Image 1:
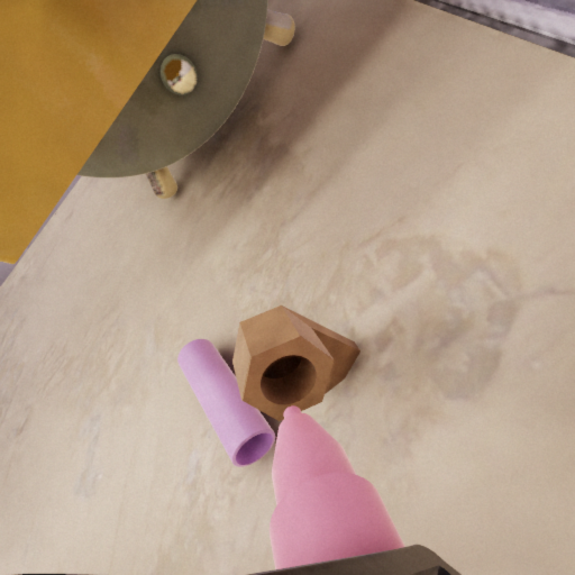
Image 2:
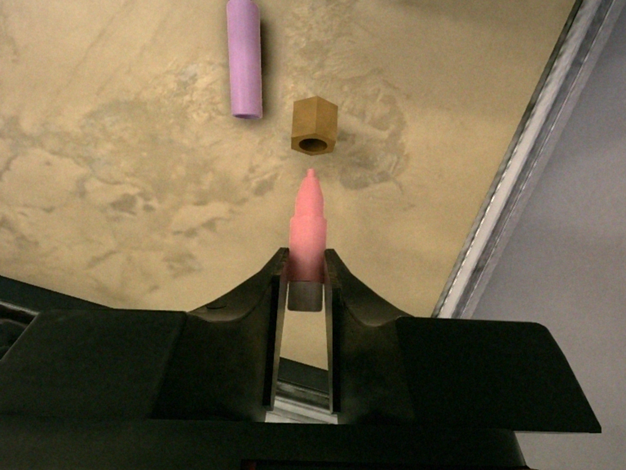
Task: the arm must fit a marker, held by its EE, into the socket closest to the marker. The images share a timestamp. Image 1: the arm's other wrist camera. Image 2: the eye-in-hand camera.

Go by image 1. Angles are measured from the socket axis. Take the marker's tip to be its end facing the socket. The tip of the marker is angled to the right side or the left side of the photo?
It is angled to the right side.
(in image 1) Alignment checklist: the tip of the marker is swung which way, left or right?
right
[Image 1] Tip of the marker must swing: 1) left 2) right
1
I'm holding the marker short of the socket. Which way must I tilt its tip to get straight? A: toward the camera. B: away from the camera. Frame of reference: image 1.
A
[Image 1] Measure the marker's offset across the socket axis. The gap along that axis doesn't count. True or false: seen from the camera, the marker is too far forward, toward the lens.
True
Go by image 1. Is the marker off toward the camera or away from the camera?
toward the camera
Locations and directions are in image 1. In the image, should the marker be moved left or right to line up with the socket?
Right
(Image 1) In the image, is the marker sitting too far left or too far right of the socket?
Left
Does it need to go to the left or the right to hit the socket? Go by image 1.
right
